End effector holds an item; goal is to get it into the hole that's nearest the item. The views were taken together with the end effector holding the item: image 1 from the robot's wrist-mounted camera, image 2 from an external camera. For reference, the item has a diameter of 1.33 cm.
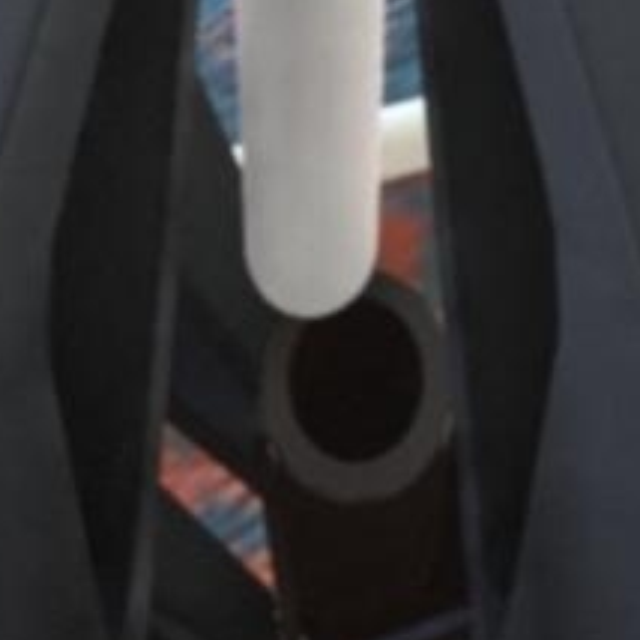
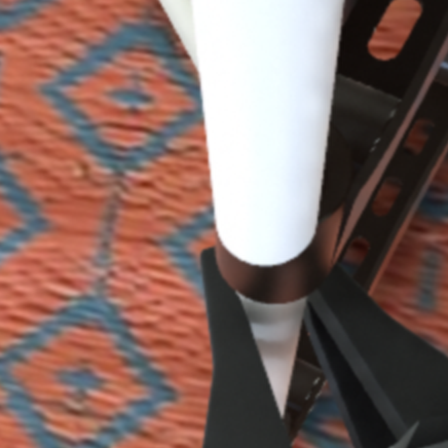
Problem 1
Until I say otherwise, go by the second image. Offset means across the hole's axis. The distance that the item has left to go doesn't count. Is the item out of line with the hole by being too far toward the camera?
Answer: Yes

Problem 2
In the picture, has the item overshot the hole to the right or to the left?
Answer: It has overshot to the left.

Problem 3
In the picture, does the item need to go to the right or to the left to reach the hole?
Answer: It needs to go to the right.

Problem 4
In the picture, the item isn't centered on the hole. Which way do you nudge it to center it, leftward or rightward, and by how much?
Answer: Rightward, 1.7 mm
